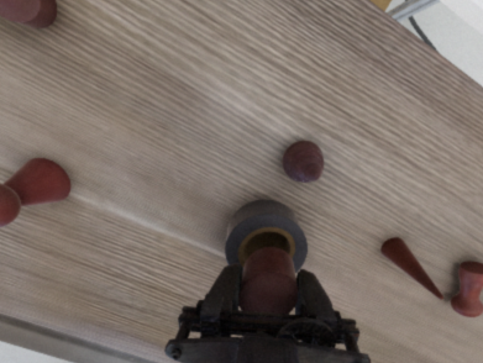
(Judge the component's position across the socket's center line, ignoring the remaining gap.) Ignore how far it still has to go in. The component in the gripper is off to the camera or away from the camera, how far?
Away from the camera, 4.6 mm.
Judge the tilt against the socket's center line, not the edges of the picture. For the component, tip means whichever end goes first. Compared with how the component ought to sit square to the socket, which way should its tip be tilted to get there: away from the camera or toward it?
Toward it
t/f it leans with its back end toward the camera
true
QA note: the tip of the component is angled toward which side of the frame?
Right
